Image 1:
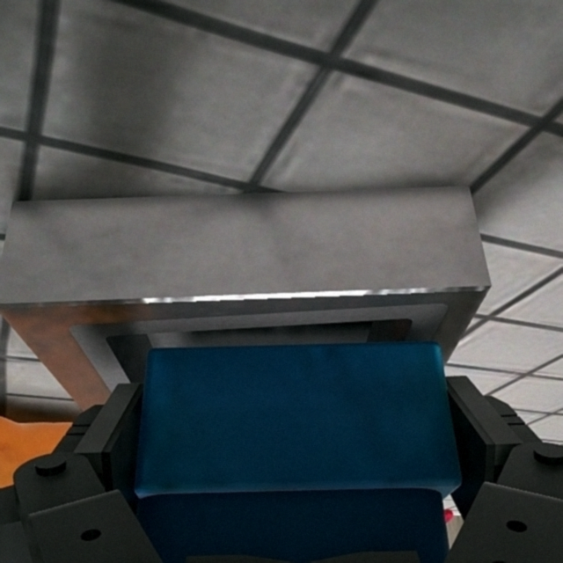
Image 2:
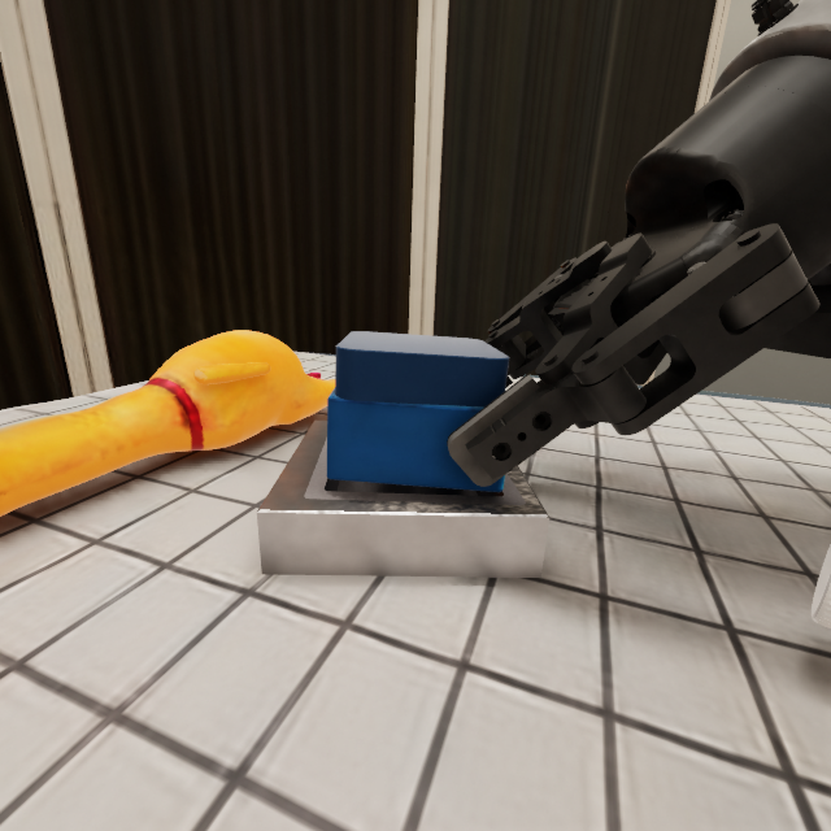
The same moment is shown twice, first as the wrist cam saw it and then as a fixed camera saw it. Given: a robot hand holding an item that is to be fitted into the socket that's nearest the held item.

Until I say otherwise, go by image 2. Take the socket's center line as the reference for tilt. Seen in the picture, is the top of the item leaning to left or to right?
right

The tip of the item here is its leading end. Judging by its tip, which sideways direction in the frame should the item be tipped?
Right

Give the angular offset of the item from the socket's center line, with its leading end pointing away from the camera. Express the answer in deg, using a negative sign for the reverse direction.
-1

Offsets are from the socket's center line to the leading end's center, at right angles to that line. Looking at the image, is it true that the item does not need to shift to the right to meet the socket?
Yes

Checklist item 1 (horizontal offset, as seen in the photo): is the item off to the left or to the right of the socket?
Right

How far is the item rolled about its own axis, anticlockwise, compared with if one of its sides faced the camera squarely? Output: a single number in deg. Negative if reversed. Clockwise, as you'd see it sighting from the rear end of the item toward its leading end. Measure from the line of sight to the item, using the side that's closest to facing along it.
1

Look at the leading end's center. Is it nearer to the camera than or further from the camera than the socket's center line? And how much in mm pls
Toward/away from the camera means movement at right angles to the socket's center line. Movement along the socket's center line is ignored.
Nearer, 6.7 mm

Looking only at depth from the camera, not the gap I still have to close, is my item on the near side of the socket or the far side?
It's on the near side.
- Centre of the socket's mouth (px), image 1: [262, 381]
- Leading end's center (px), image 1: [287, 396]
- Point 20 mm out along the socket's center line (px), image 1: [264, 455]
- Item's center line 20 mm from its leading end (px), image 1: [289, 472]
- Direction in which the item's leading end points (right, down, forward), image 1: [-0.02, -0.86, 0.52]
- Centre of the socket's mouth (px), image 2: [410, 458]
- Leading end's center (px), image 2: [412, 454]
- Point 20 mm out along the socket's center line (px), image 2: [411, 417]
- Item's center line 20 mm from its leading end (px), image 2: [416, 411]
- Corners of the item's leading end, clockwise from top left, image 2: [347, 427], [479, 436], [503, 493], [319, 481]
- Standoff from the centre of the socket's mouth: 4.7 mm
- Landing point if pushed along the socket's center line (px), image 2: [412, 464]
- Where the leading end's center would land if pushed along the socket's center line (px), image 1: [287, 379]
